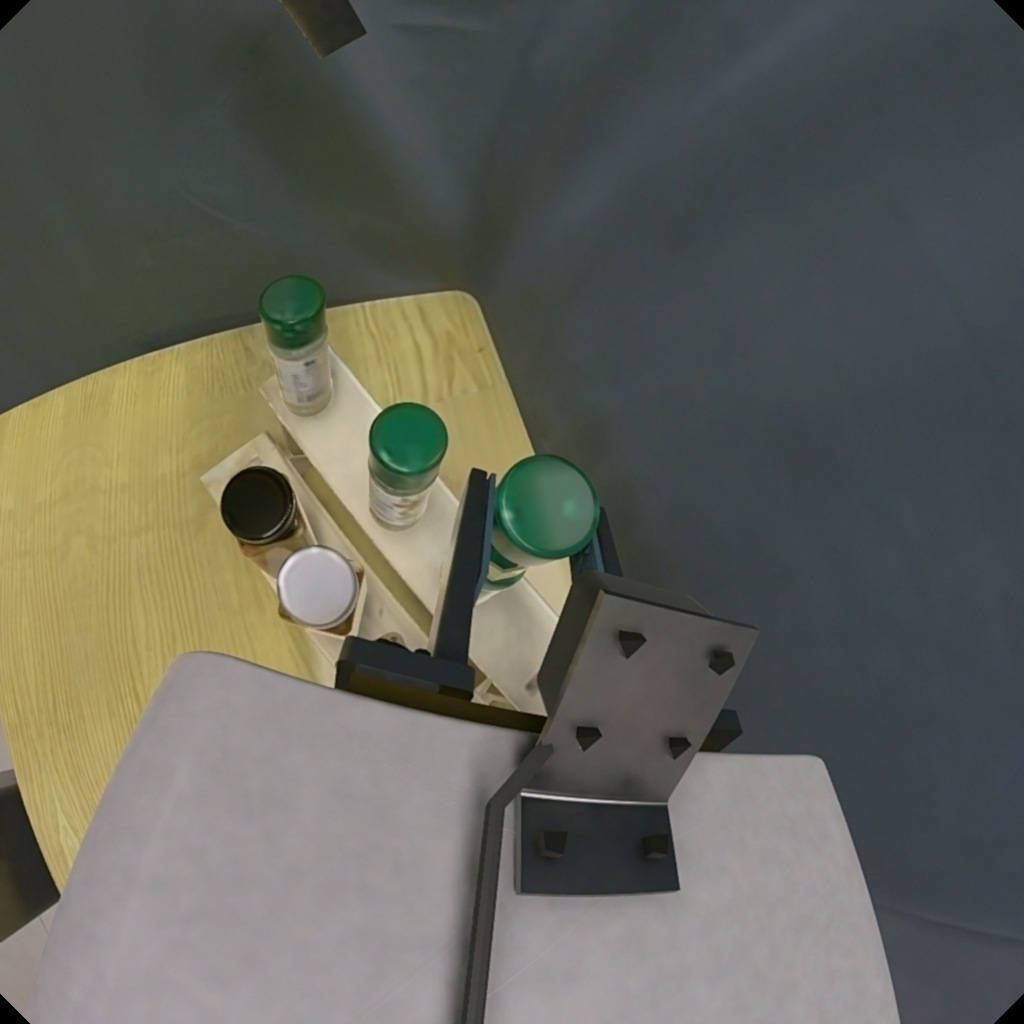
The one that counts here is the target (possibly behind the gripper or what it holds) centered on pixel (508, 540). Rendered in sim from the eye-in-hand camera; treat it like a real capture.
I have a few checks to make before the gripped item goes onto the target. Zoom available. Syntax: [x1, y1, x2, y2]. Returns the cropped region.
[470, 490, 620, 640]
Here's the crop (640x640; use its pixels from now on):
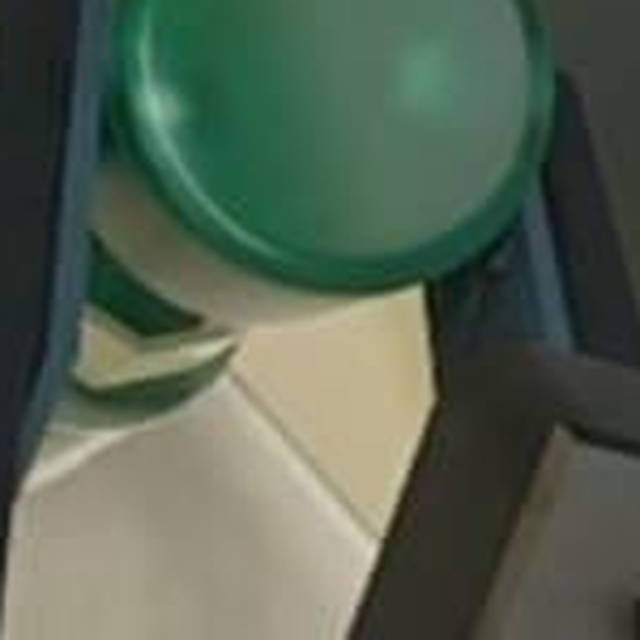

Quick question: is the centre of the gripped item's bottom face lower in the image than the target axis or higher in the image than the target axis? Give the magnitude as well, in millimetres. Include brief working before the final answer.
Leading end at (258, 126), target at (163, 214)
Gap along the axis ≈ 31.0 mm
Pushed straight on, it lands at (162, 214)
Its miss has a component of 0.1 px up in the image
Scale that way ≈ 9.78 px/mm
Offset = 0.1 / 9.78 = 0.0 mm
Final answer: 0.0 mm

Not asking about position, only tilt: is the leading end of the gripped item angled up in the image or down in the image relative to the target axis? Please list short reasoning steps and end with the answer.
Leading end at (258, 126)
20 mm back along its center line: (334, 70)
If it were straight, that would be at (337, 52)
The difference has a component of 18.3 px down in the image
At about 12.41 px/mm, that's 18.3 / 12.41 = 1.5 mm
Its back end leans asin(1.5 / 20) = 4° that way, so its leading end points up in the image
Final answer: Up
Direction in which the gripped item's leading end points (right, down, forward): [-0.26, 0.23, 0.94]
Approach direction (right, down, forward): [-0.27, 0.30, 0.92]
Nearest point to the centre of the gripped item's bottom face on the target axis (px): (258, 126)
